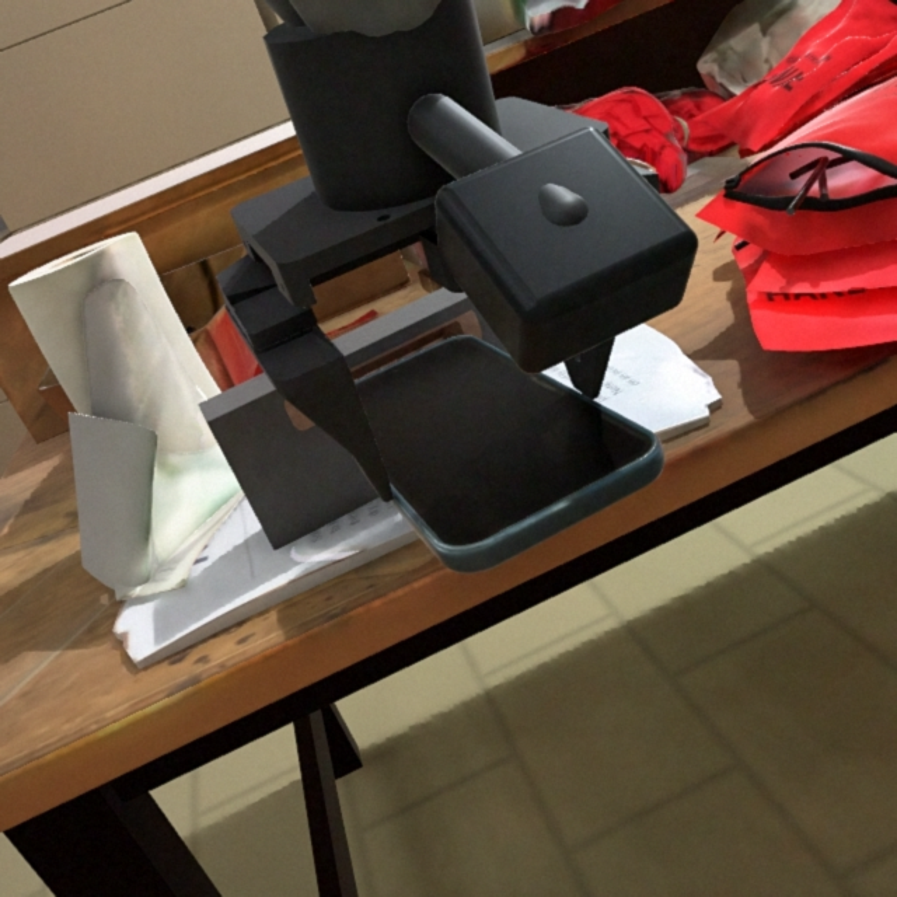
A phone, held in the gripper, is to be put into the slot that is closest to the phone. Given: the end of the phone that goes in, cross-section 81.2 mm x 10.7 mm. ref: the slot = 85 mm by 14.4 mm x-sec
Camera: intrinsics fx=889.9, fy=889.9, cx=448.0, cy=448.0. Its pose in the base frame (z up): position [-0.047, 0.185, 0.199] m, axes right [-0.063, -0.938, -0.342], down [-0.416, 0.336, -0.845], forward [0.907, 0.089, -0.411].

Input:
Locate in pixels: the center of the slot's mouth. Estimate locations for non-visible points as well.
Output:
[387, 370]
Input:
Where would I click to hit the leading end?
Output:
[392, 373]
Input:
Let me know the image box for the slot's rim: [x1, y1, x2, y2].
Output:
[303, 322, 465, 419]
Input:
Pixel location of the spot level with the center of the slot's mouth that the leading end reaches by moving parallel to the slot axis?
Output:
[387, 370]
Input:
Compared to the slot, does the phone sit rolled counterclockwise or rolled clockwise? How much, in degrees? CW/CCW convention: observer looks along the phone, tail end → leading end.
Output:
Clockwise, 1°
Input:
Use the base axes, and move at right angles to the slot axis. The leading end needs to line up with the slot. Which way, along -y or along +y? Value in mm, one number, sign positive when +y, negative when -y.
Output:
0
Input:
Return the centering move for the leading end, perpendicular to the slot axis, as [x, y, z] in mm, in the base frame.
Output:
[0.0, 0.1, -0.2]
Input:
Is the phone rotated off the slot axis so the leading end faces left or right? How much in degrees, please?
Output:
Left, 1°
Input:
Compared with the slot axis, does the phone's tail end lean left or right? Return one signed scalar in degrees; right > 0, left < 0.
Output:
1
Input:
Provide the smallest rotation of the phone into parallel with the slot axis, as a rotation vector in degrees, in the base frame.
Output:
[-1, 2, 0]
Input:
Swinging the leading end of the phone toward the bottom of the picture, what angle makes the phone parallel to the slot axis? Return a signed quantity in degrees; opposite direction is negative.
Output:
2
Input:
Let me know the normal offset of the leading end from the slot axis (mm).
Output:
0 mm
